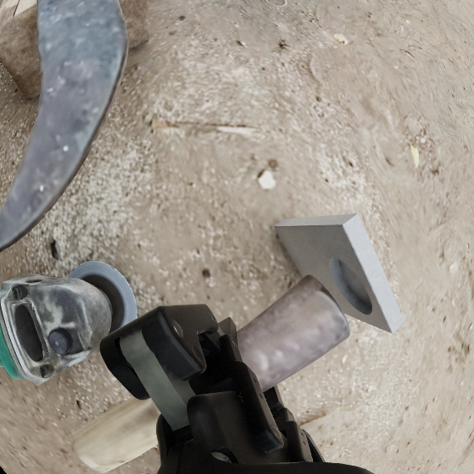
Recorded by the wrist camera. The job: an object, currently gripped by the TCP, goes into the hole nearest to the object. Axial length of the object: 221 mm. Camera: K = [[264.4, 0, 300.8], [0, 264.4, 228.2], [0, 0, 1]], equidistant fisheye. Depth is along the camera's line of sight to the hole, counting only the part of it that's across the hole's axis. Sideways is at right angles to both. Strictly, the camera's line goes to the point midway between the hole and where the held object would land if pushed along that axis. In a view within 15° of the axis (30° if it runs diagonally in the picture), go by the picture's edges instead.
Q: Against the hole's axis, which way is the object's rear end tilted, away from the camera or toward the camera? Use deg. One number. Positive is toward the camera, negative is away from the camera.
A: 0
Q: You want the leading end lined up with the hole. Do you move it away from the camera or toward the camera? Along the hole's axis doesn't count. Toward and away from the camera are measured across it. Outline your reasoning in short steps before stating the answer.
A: Leading end at (328, 306), hole at (349, 287)
Gap along the axis ≈ 28.2 mm
Pushed straight in, it lands at (355, 282)
Its miss has a component of 7.7 px toward the camera
Scale that way ≈ 0.53 px/mm
Offset = 7.7 / 0.53 = 14.5 mm
So: Away
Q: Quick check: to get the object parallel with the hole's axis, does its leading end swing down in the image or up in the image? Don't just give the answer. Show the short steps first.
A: Leading end at (328, 306)
50 mm back along its center line: (270, 349)
If it were straight, that would be at (272, 351)
The difference has a component of 2.0 px up in the image
At about 1.5 px/mm, that's 2.0 / 1.5 = 1.3 mm
Its rear end leans asin(1.3 / 50) = 1° that way, so its leading end points down in the image
So: Up
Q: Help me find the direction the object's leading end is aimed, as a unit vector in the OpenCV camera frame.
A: [0.78, -0.50, 0.38]
